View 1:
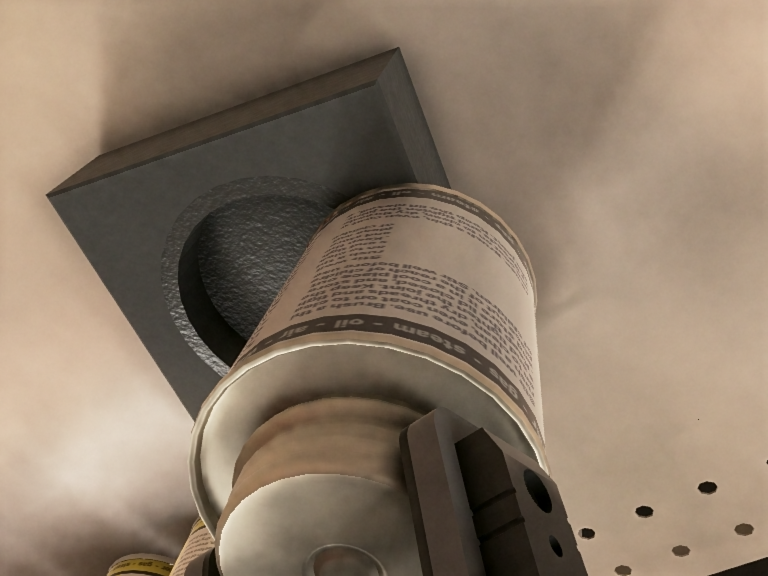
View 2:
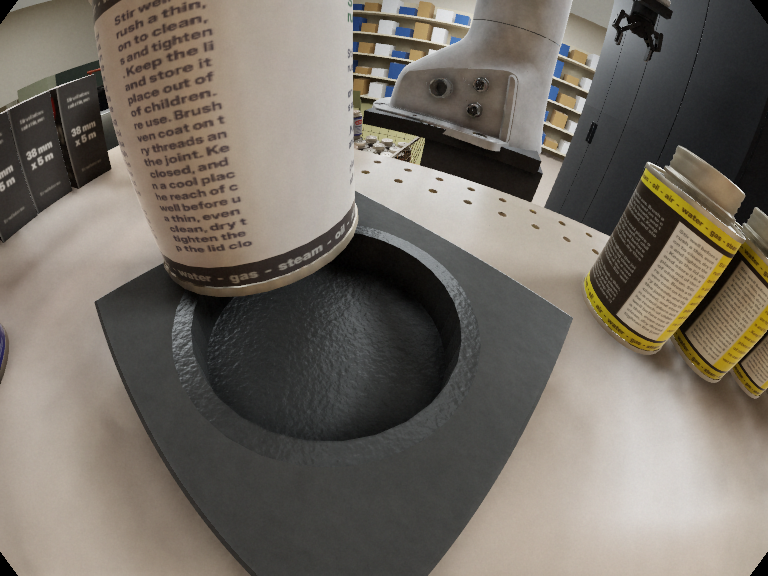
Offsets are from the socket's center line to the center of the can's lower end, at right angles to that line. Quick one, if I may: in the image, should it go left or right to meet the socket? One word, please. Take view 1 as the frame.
left

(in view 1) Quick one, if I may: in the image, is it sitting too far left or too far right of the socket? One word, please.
right

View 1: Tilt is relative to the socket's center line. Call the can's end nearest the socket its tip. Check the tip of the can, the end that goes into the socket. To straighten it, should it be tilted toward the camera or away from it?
Toward the camera

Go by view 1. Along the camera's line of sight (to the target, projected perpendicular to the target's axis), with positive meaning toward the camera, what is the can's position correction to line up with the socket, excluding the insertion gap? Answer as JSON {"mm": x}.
{"mm": -23}

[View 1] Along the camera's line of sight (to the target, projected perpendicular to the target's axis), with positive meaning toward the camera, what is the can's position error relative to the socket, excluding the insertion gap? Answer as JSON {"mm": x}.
{"mm": 23}
